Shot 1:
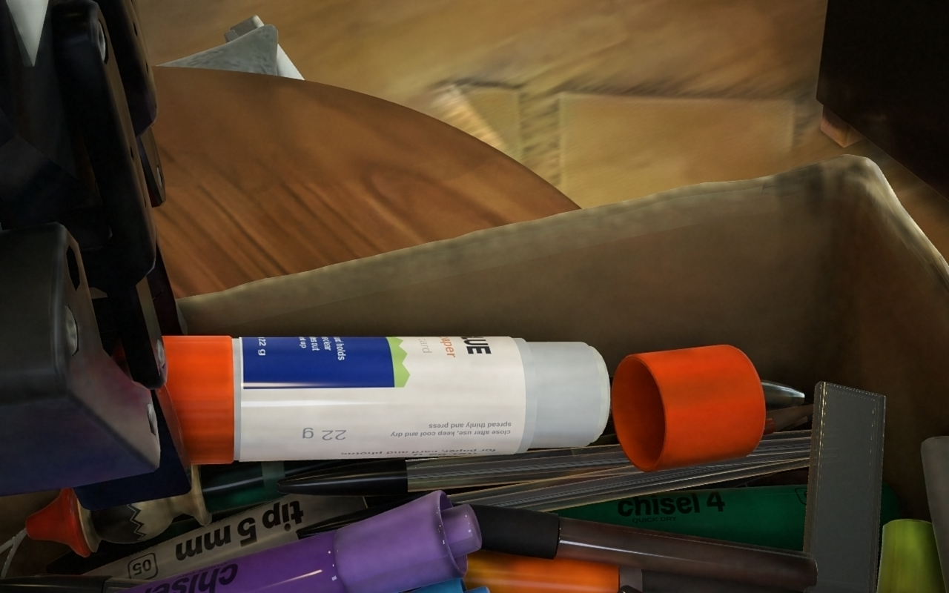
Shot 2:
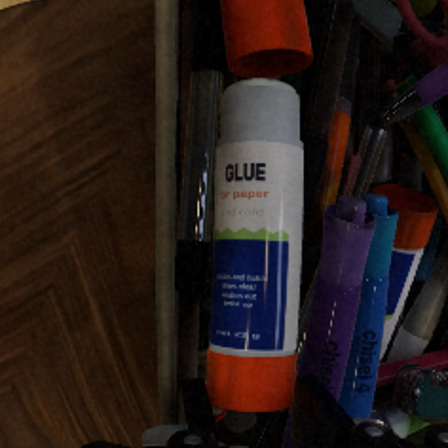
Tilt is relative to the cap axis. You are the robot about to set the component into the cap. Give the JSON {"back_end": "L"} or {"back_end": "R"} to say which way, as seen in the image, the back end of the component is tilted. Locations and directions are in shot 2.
{"back_end": "L"}
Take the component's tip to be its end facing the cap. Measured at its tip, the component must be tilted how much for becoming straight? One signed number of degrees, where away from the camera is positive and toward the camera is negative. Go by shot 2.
-3°
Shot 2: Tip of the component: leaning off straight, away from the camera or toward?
Away
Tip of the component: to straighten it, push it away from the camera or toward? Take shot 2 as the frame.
Toward
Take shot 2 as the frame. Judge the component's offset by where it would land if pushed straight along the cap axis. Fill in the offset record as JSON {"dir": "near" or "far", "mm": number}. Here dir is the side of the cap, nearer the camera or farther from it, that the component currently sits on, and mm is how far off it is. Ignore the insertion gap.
{"dir": "near", "mm": 3.4}
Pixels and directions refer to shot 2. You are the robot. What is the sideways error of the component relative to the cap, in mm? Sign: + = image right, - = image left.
-4.6 mm
